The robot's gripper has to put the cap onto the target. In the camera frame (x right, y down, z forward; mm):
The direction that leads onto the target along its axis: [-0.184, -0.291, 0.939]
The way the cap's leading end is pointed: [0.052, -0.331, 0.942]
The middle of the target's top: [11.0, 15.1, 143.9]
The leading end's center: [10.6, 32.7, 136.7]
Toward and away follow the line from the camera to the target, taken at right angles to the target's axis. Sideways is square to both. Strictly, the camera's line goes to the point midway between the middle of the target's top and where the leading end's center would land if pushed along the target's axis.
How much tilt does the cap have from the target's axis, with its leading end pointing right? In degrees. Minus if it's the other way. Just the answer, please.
13
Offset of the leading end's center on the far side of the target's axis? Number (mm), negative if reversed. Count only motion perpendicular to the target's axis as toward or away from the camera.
12
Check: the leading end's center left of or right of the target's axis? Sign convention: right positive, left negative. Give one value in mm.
-9
